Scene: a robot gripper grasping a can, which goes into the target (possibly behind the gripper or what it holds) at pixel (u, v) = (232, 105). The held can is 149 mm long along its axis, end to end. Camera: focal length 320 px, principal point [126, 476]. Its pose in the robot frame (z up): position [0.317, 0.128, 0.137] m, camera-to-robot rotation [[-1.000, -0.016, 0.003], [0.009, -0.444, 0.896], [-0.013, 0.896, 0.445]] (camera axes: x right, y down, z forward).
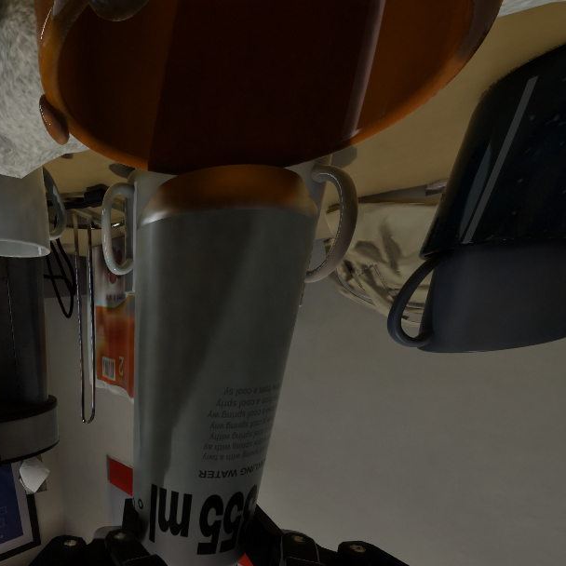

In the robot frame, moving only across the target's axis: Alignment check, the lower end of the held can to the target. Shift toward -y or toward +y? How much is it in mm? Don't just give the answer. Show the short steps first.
Move to the right ≈ -0.7 mm, along [-0.98, -0.22, 0.00]
Move away from the viewer ≈ -31.4 mm, along [-0.22, 0.98, 0.00]
y: -0.7 × -0.22 + -31.4 × 0.98 = -30.6 mm
Answer: -y, 30.6 mm
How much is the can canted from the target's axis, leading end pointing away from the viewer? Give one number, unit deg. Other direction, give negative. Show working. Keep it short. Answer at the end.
If it were straight, the can would be seen about 75° from end-on
It's seen about 76° from end-on
Its tail end leans 76 - 75 = 1° away from the viewer, so its leading end points toward the viewer
Answer: -1
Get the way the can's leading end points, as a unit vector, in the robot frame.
[0.01, -0.01, -1.00]
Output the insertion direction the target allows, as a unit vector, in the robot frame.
[0.00, 0.00, -1.00]
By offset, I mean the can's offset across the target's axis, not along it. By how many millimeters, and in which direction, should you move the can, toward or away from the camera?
31.4 mm toward the camera
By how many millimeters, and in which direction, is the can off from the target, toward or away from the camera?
31.4 mm away from the camera
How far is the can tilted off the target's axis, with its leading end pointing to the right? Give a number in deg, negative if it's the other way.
-1
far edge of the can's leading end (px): [222, 211]
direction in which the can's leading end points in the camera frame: [0.00, -0.89, -0.45]
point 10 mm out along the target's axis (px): [225, 163]
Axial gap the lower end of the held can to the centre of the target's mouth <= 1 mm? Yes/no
no
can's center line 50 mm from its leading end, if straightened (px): [206, 355]
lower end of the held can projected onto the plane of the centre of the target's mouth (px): [228, 163]
